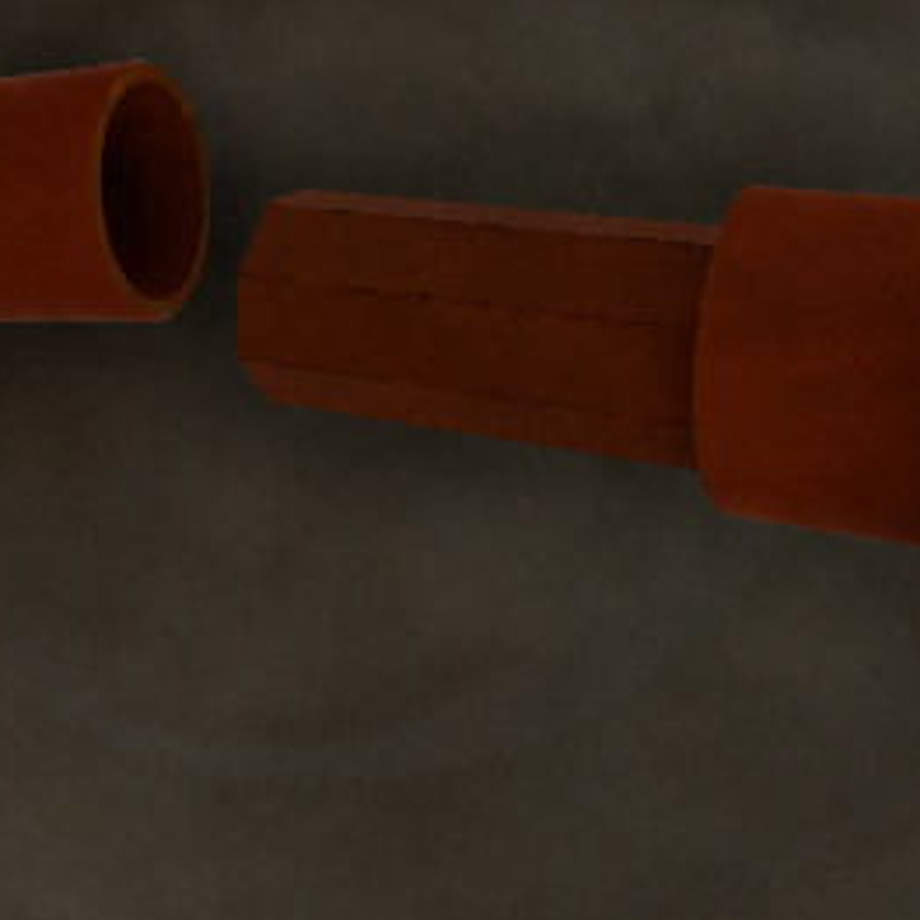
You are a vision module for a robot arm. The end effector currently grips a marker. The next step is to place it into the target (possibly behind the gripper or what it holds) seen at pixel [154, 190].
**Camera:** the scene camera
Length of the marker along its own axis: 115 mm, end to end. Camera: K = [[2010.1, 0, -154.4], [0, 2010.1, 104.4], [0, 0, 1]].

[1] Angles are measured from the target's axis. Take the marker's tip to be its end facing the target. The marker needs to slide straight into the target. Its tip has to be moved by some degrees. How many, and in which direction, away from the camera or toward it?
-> 3 degrees, toward the camera.

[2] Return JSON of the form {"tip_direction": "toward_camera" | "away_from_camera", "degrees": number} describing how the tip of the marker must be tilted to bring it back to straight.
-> {"tip_direction": "toward_camera", "degrees": 3}

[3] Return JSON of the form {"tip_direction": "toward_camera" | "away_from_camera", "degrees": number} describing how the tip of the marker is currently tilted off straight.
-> {"tip_direction": "away_from_camera", "degrees": 3}

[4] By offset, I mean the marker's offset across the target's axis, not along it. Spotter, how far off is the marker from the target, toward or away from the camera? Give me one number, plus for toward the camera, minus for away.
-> +3.4 mm

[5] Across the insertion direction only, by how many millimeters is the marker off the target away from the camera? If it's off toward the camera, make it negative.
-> -3.4 mm

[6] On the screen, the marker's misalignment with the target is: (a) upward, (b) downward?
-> (b) downward

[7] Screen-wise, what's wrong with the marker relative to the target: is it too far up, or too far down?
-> It's too far down on the screen.

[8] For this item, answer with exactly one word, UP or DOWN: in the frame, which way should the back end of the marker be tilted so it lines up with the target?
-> UP

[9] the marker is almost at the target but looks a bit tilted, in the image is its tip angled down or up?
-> its tip is angled up.

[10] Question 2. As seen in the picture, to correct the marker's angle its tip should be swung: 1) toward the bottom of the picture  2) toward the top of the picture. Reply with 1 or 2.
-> 1
